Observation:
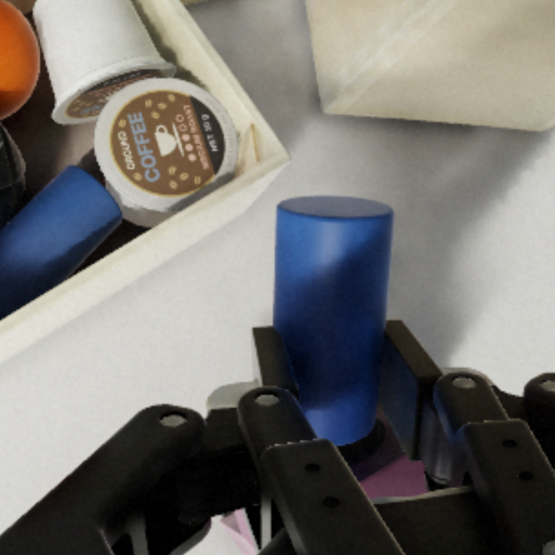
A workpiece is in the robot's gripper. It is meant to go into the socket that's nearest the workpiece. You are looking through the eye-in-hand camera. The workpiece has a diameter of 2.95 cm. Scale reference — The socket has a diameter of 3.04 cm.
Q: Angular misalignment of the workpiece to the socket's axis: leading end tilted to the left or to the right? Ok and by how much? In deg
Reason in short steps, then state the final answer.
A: Leading end at [322, 419]
50 mm back along its center line: [333, 244]
If it were straight, that would be at [281, 249]
The difference has a component of 51.5 px to the right
At about 3.98 px/mm, that's 51.5 / 3.98 = 12.9 mm
Its tail end leans asin(12.9 / 50) = 15° that way, so its leading end points to the left
Answer: 15° left
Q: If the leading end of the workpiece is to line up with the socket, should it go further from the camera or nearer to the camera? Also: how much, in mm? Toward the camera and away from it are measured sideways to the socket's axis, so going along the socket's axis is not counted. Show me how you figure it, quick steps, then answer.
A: Leading end at [322, 419], socket at [327, 440]
Gap along the axis ≈ 8.3 mm
Pushed straight in, it lands at [327, 444]
Its miss has a component of 3.5 px nearer to the camera
Scale that way ≈ 1.83 px/mm
Offset = 3.5 / 1.83 = 1.9 mm
Answer: 1.9 mm further
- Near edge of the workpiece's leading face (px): [328, 448]
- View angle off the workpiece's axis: 60°
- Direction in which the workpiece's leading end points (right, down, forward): [-0.01, 0.98, 0.22]
